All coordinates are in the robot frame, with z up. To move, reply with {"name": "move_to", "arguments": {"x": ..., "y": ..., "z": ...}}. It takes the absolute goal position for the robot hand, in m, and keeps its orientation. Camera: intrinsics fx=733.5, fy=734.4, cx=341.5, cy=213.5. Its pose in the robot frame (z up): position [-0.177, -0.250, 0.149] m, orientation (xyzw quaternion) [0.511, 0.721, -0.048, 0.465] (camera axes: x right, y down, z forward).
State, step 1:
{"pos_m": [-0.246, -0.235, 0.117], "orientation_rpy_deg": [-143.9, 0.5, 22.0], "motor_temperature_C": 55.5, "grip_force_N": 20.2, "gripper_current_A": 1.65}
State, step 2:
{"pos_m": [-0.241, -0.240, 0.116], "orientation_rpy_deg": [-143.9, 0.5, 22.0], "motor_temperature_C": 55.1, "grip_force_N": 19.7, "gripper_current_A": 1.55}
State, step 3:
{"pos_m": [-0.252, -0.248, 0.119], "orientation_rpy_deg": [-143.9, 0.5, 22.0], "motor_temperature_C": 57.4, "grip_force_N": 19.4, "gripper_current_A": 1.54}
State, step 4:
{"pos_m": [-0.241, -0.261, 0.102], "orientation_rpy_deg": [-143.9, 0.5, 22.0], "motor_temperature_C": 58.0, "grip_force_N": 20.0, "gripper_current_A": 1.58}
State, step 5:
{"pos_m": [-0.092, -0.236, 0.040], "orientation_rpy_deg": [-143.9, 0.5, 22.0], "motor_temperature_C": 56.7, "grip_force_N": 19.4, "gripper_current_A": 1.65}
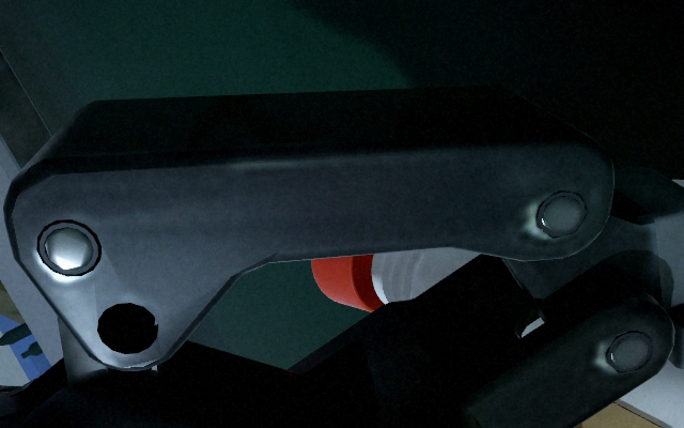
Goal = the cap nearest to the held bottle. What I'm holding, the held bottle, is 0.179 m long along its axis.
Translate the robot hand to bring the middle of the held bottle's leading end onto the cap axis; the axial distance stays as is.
{"name": "move_to", "arguments": {"x": -0.086, "y": -0.233, "z": 0.033}}

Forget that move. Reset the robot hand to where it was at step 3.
{"name": "move_to", "arguments": {"x": -0.252, "y": -0.248, "z": 0.119}}

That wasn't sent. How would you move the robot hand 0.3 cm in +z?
{"name": "move_to", "arguments": {"x": -0.092, "y": -0.236, "z": 0.043}}
